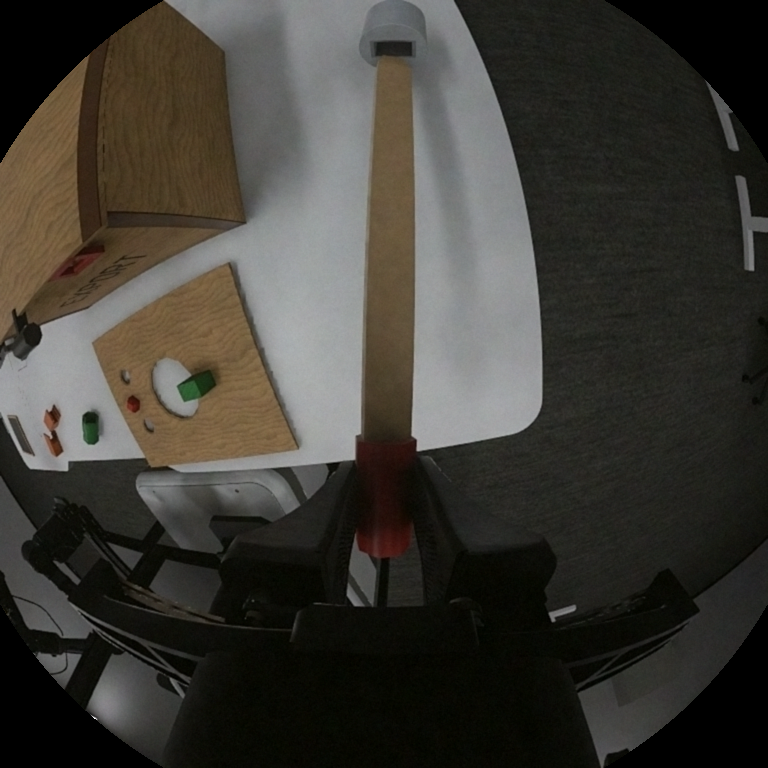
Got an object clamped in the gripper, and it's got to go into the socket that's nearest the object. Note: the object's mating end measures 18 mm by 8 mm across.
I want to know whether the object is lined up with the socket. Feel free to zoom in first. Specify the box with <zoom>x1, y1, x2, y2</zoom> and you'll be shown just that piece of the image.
<zoom>310, 30, 420, 140</zoom>
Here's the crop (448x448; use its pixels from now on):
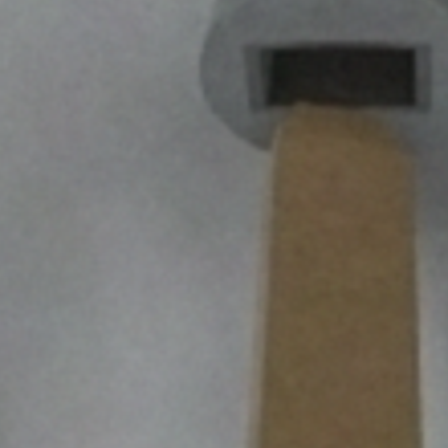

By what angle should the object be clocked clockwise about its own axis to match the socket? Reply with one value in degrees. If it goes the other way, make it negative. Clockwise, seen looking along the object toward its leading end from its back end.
-15.7

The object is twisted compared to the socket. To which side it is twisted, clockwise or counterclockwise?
Clockwise

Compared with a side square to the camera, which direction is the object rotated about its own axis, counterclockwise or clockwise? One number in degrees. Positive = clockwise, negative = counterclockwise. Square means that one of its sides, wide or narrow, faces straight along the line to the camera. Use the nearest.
13.3

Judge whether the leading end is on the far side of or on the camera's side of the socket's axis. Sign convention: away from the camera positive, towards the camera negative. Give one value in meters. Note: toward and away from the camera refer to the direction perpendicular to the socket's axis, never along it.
0.0039

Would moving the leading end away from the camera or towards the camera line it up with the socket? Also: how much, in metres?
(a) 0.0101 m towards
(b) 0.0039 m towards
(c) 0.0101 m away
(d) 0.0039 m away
b

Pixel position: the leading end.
[338, 114]

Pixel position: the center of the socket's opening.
[338, 76]

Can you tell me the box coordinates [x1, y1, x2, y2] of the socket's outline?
[258, 48, 417, 106]

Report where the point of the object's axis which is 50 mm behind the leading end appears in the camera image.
[335, 316]

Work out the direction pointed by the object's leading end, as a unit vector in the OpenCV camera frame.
[0.02, -1.00, -0.07]

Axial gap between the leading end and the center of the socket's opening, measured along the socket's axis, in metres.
0.0056 m

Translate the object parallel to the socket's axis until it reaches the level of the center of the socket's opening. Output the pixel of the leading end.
[339, 96]

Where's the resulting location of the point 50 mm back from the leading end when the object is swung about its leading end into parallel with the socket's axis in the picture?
[324, 313]
